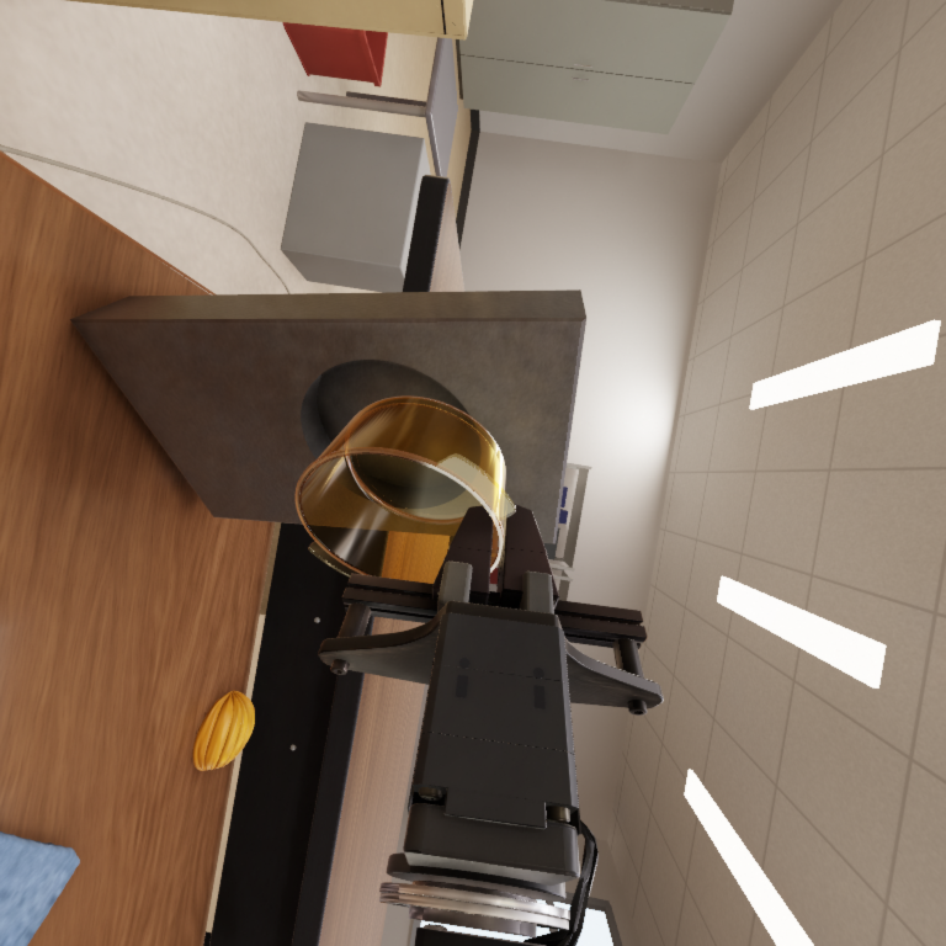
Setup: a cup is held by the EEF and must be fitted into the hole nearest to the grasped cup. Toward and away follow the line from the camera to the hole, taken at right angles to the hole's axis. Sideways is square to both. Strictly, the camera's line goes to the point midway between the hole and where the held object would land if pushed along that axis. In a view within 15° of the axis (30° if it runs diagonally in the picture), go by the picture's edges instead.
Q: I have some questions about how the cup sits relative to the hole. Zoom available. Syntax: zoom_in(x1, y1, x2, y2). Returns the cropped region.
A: zoom_in(230, 210, 620, 600)
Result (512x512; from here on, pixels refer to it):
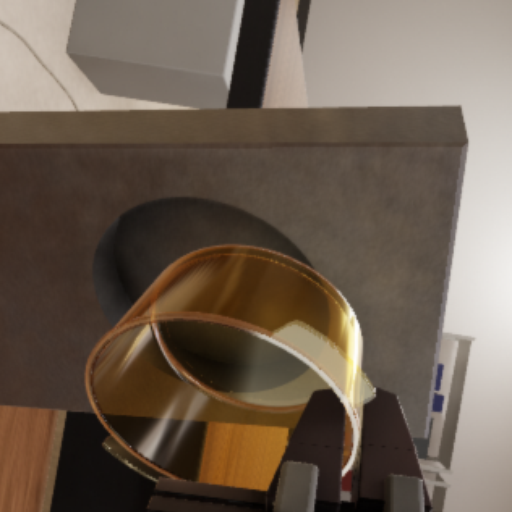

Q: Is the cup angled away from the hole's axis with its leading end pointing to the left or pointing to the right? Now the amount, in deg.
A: right, 1°

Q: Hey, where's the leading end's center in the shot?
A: (255, 337)

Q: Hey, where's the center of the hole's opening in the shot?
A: (211, 309)

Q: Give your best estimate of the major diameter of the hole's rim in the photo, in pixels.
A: 248 px

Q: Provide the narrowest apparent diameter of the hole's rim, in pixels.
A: 181 px

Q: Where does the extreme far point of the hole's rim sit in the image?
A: (183, 381)

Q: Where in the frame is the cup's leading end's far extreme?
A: (226, 397)

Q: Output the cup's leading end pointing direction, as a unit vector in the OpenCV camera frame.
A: [0.17, -0.66, 0.73]

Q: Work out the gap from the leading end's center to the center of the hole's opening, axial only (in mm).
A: 4.0 mm

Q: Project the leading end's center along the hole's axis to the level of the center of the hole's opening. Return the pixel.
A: (258, 330)

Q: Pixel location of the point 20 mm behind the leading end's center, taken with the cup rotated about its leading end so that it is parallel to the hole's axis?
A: (241, 376)
